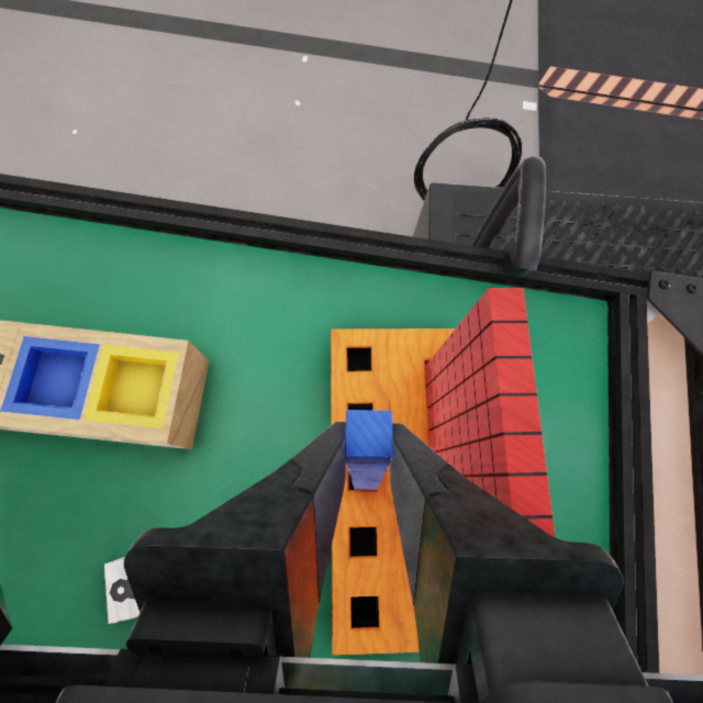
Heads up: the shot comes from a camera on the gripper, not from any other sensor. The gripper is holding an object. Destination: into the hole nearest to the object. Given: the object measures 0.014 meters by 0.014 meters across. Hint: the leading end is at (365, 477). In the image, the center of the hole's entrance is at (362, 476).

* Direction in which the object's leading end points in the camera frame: [0.02, 0.35, 0.94]
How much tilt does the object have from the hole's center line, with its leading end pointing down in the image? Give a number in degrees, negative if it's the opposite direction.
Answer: 4.8
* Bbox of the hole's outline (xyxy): [348, 462, 376, 491]
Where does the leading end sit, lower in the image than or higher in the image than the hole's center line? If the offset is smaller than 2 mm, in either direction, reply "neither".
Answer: neither
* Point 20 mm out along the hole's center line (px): (364, 476)
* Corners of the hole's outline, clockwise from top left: (348, 462), (375, 462), (376, 490), (348, 491)
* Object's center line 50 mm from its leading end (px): (366, 467)
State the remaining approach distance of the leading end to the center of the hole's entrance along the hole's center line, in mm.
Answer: Can't tell exactly when looking along the axis: about 0 to 25 mm. A look from the side would help.
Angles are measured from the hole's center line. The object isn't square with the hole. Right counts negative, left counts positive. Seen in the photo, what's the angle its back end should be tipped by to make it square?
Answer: -3.7°
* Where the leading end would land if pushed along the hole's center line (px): (365, 477)
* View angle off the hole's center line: 3.6°
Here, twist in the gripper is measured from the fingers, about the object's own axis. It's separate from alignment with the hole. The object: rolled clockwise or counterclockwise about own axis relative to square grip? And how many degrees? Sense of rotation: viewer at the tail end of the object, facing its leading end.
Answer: Counterclockwise, 0.4°
